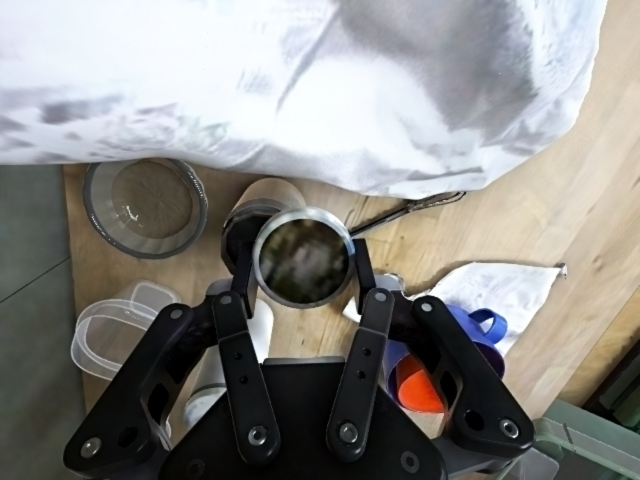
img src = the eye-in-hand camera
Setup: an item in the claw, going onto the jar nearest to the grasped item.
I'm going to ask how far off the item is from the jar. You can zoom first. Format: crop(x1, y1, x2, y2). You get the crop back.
crop(160, 90, 470, 400)
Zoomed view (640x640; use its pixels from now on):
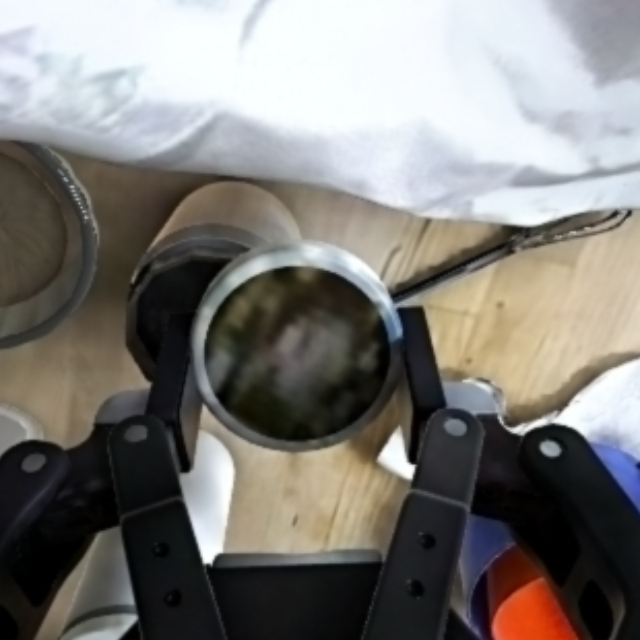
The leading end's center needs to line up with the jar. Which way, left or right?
left
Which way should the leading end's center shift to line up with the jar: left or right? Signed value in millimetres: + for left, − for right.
24
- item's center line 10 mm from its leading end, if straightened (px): [298, 358]
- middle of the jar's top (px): [209, 334]
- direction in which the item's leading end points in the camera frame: [-0.07, -0.32, 0.95]
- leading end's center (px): [297, 340]
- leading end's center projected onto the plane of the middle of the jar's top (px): [297, 315]
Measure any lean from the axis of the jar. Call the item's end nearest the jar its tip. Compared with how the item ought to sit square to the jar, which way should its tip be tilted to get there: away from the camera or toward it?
Toward it
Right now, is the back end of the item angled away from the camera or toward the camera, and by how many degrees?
Toward the camera, 5.8 degrees
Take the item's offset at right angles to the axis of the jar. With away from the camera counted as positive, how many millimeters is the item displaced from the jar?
-9 mm
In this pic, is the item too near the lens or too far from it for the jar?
Too near
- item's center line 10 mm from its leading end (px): [298, 354]
